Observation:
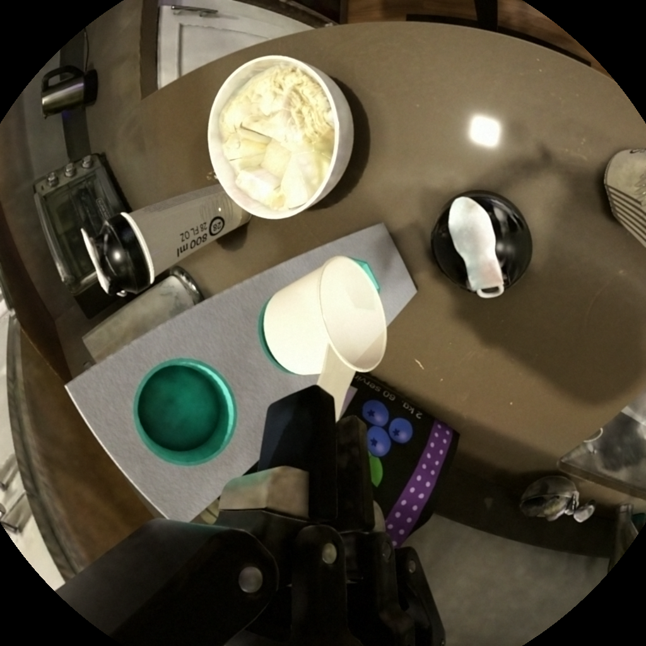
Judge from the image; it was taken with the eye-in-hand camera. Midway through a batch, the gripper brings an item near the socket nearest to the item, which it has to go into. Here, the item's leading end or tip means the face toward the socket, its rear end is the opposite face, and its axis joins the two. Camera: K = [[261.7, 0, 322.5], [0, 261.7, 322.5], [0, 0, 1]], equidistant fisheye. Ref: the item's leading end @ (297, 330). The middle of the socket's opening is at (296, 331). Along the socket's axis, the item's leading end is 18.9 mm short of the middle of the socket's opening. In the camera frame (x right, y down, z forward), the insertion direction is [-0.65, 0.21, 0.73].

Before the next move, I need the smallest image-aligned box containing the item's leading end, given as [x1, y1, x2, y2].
[262, 289, 325, 374]

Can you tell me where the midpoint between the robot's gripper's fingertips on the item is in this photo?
(319, 416)

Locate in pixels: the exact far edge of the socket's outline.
(324, 322)

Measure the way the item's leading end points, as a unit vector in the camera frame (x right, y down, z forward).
[-0.75, 0.23, 0.62]

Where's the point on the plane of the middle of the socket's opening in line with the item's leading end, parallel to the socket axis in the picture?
(278, 337)

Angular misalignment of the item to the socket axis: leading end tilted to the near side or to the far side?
Near side

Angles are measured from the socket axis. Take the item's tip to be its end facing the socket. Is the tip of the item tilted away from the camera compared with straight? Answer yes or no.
no

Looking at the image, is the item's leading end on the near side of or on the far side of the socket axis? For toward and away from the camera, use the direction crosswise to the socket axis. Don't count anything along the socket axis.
Near side

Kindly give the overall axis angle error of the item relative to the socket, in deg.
9°
